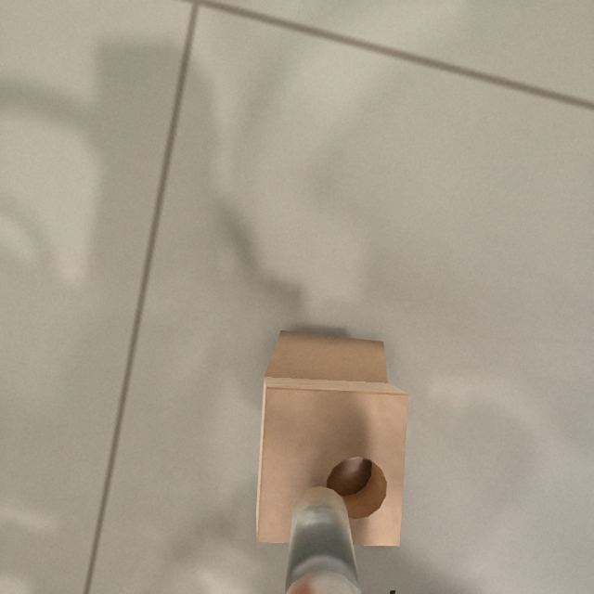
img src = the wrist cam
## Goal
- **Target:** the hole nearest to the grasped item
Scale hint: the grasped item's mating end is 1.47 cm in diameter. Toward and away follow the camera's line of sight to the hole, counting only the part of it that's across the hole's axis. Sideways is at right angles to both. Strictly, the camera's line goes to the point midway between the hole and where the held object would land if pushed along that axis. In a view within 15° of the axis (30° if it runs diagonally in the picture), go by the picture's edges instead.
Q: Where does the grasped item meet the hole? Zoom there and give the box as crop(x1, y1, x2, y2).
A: crop(150, 334, 410, 594)
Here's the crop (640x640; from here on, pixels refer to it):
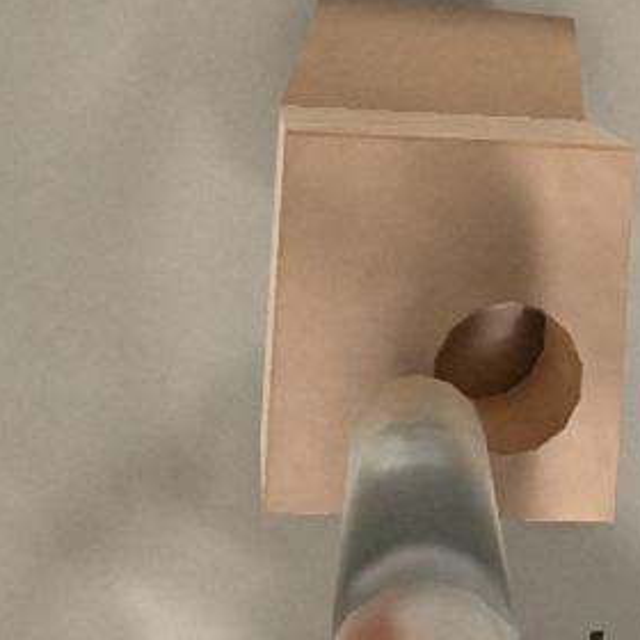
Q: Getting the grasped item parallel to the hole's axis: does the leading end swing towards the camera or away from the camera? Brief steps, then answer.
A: Leading end at (417, 439)
30 mm back along its center line: (420, 551)
If it were straight, that would be at (454, 551)
The difference has a component of 14.9 px towards the camera
At about 11.22 px/mm, that's 14.9 / 11.22 = 1.3 mm
Its tail end leans asin(1.3 / 30) = 2° that way, so its leading end points away from the camera
Final answer: towards
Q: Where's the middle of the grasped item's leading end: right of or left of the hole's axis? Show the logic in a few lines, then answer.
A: Leading end at (417, 439), hole at (507, 378)
Gap along the axis ≈ 13.7 mm
Pushed straight in, it lands at (403, 401)
Its miss has a component of 103.8 px left
Scale that way ≈ 8.49 px/mm
Offset = 103.8 / 8.49 = 12.2 mm
Final answer: left
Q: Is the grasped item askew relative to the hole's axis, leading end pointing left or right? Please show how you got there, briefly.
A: Leading end at (417, 439)
30 mm back along its center line: (420, 551)
If it were straight, that would be at (454, 551)
The difference has a component of 30.8 px left
At about 11.36 px/mm, that's 30.8 / 11.36 = 2.7 mm
Its tail end leans asin(2.7 / 30) = 5° that way, so its leading end points right
Final answer: right
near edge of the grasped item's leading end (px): (388, 378)
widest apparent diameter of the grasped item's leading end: 136 px
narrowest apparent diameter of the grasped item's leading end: 131 px
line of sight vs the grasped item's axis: 18°
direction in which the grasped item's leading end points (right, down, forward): [0.03, 0.02, 1.00]
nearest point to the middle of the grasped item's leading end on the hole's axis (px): (529, 415)
